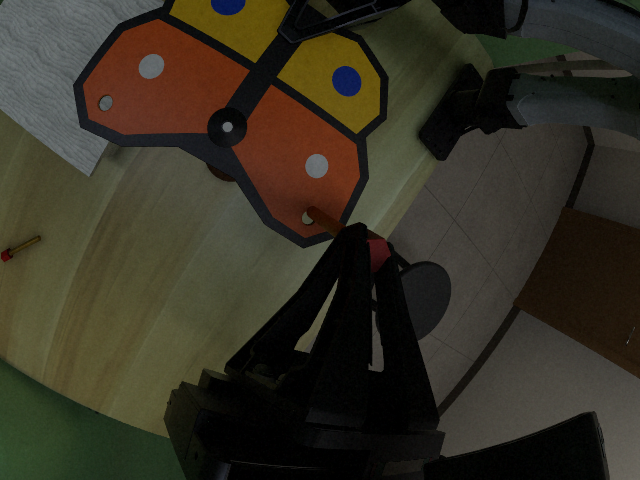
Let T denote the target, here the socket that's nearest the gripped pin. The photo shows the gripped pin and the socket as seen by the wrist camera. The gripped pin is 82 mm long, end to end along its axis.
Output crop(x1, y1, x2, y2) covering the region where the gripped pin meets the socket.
crop(250, 160, 350, 260)
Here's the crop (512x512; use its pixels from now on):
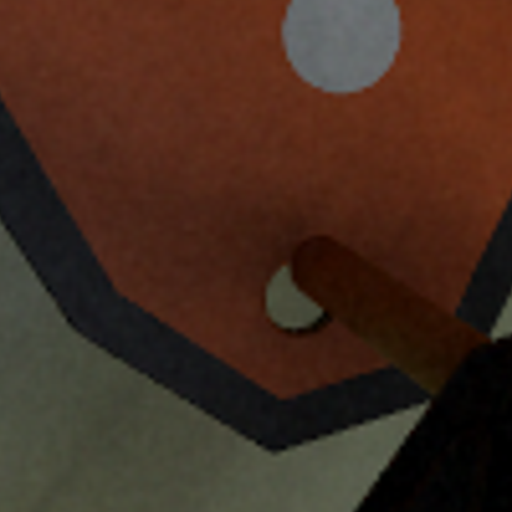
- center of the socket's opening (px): (301, 297)
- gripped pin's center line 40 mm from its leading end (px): (436, 349)
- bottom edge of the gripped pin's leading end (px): (315, 293)
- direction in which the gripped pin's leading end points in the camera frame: [-0.34, -0.31, 0.89]
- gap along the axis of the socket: 0.37 cm
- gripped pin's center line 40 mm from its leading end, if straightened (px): (442, 337)
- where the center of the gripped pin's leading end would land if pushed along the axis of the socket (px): (305, 258)
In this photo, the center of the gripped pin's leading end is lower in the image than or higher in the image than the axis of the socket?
higher
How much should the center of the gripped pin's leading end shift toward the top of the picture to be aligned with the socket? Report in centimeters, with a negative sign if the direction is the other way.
-0.52
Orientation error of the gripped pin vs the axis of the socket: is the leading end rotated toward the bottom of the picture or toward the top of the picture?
up
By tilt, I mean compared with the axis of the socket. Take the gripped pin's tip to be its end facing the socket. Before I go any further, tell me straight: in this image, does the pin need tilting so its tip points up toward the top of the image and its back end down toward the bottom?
No
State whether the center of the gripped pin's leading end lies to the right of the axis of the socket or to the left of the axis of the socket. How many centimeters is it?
right, 0.06 cm
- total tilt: 2 degrees
